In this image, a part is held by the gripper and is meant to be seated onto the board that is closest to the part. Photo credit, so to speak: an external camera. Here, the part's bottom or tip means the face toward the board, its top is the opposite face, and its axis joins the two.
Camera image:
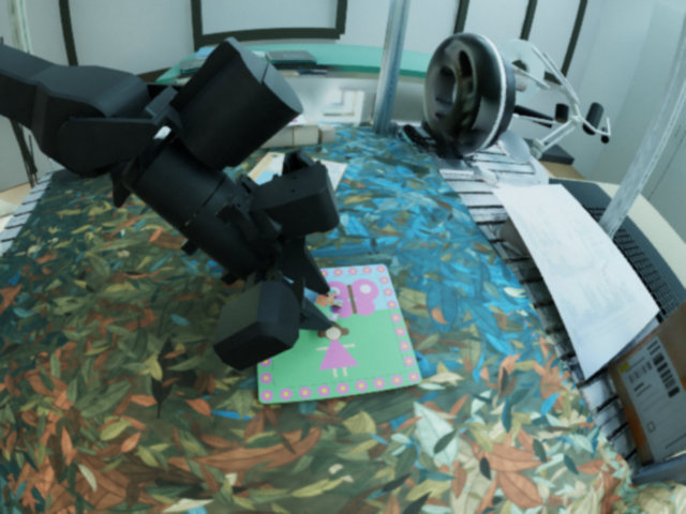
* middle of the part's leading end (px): (326, 309)
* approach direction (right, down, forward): [-0.08, 0.68, 0.73]
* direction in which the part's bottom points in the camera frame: [-0.10, 0.76, 0.65]
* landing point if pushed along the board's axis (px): (326, 311)
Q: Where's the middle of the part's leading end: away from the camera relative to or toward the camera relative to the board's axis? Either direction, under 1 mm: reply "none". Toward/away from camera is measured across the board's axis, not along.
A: away
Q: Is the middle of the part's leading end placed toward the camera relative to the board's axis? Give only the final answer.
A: no
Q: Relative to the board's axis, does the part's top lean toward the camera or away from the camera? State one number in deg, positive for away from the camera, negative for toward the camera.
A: 6.2
